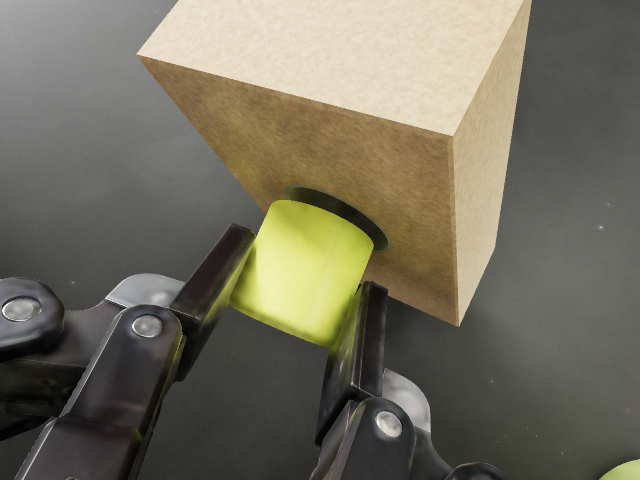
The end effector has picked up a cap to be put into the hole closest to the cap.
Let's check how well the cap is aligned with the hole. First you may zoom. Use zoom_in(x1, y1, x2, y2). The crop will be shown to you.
zoom_in(210, 120, 430, 340)
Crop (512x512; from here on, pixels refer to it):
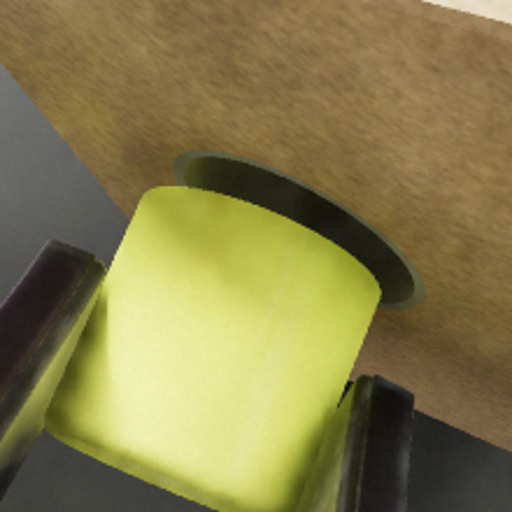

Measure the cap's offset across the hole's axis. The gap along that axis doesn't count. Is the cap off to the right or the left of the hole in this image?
The left

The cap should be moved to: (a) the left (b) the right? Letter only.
b

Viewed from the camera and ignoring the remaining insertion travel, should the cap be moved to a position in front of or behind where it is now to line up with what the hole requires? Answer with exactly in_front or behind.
behind

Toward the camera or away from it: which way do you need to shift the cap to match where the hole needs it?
Away

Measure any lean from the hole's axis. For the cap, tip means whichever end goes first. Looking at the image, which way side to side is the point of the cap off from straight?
Left

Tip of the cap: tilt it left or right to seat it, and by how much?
Right by 7°

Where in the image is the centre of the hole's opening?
(296, 234)

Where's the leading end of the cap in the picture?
(260, 249)

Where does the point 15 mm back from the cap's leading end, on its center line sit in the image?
(211, 363)

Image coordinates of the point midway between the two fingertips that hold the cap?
(206, 375)

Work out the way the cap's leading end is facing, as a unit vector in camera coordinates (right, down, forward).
[0.38, -0.89, 0.25]

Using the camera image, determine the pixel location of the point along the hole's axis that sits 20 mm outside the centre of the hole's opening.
(216, 375)

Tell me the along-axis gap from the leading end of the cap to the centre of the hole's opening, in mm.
4.4

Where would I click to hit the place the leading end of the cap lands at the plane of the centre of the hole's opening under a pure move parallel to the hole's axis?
(277, 219)
